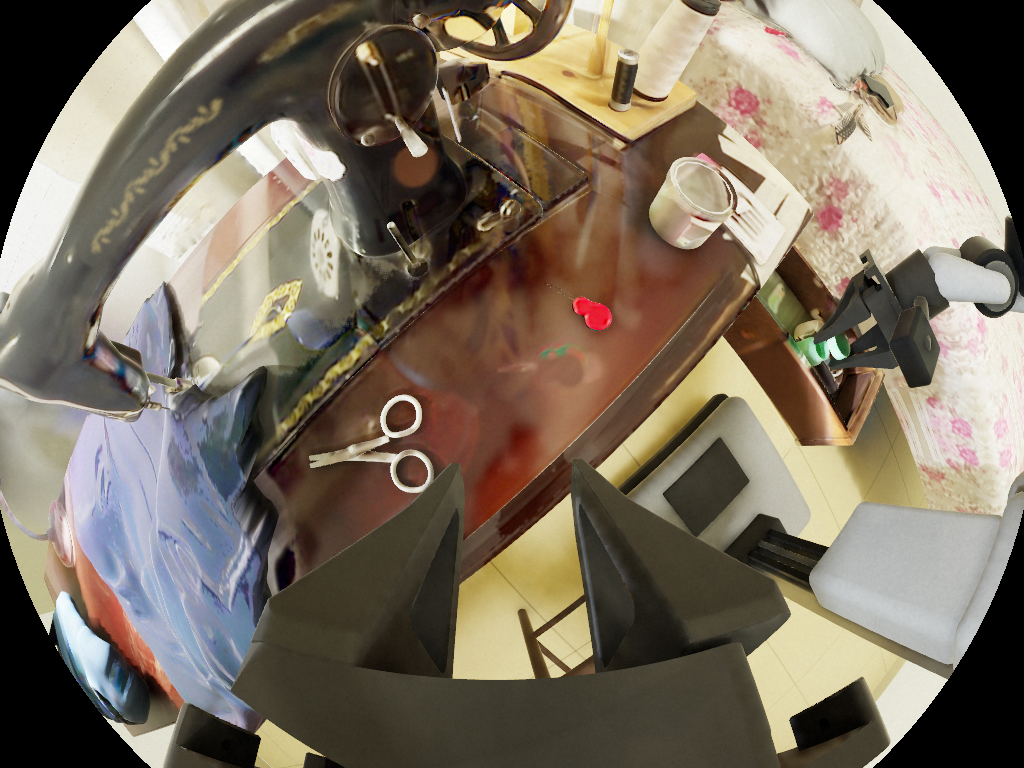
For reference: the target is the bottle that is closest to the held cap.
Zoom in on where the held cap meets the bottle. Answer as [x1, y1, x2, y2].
[780, 310, 880, 410]
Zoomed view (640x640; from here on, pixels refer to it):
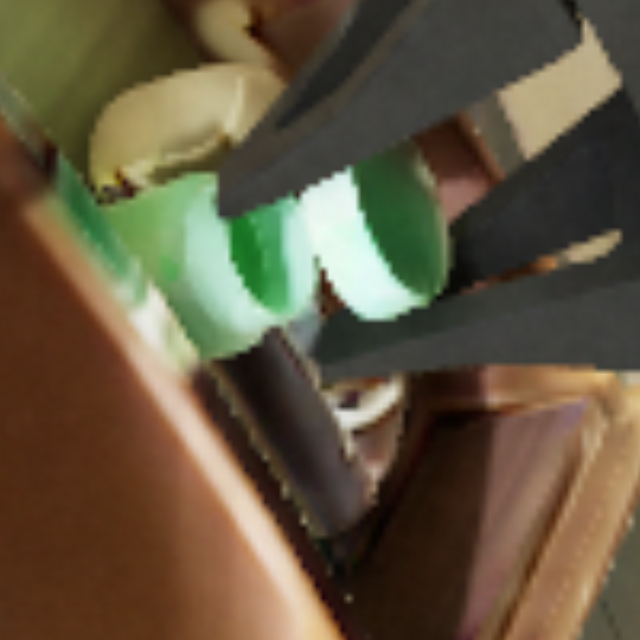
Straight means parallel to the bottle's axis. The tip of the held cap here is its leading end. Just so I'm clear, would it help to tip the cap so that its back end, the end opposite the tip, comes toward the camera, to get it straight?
Yes
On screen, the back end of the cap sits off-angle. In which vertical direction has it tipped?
Up
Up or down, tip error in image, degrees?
Down 5°
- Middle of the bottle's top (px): [272, 244]
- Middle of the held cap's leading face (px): [351, 228]
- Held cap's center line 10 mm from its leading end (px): [398, 207]
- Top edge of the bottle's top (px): [249, 168]
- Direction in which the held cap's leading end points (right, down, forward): [-0.11, 0.25, 0.96]
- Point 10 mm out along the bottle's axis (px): [313, 230]
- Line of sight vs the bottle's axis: 50°
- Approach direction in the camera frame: [0.01, 0.14, 0.99]
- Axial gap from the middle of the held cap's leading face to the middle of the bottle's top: 18 mm
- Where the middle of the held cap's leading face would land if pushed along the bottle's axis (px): [277, 253]
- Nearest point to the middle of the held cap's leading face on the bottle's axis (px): [346, 219]
